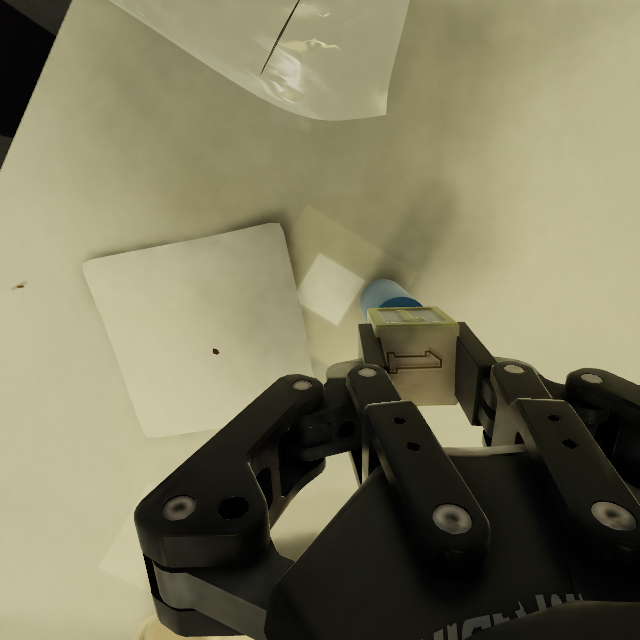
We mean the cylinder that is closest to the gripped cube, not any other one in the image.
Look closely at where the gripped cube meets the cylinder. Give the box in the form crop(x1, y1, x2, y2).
crop(330, 250, 490, 410)
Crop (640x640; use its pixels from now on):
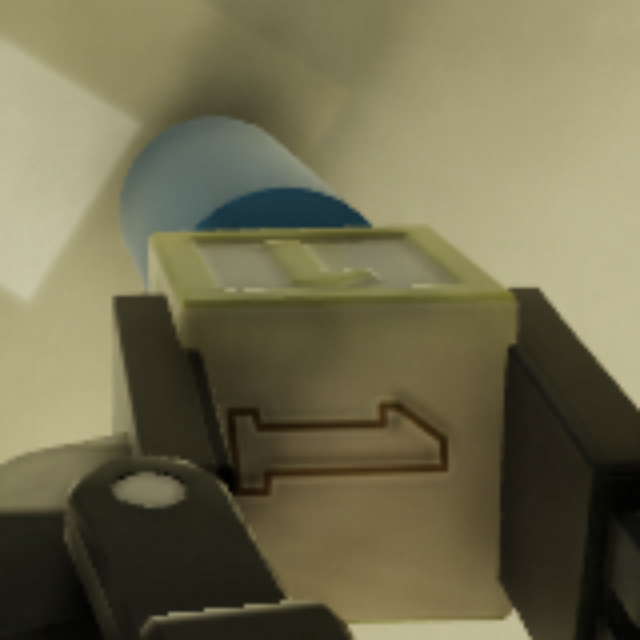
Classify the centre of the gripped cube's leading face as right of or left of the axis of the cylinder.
Left
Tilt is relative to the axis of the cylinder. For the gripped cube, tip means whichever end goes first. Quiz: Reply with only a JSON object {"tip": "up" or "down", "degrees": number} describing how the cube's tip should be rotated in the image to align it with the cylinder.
{"tip": "up", "degrees": 1.6}
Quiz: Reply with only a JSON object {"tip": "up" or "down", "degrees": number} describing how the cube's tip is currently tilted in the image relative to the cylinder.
{"tip": "down", "degrees": 1.6}
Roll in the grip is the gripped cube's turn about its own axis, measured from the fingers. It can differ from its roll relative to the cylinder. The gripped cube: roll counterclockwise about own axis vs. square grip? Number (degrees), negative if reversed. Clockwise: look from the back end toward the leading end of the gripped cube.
+1.2
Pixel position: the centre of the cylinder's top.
(282,303)
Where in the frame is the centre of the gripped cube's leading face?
(291,369)
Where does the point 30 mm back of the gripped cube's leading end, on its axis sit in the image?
(351,459)
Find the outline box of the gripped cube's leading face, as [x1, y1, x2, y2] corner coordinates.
[147, 218, 432, 515]
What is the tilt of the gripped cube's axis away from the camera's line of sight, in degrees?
18.2 degrees
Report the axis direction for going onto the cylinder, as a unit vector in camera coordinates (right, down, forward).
[-0.01, -0.24, 0.97]
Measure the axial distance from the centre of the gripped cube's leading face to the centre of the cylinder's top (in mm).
33.6 mm
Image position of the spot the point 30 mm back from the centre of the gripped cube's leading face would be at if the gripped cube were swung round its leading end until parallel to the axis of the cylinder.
(356,468)
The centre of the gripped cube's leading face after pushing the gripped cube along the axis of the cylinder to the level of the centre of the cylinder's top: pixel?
(238,291)
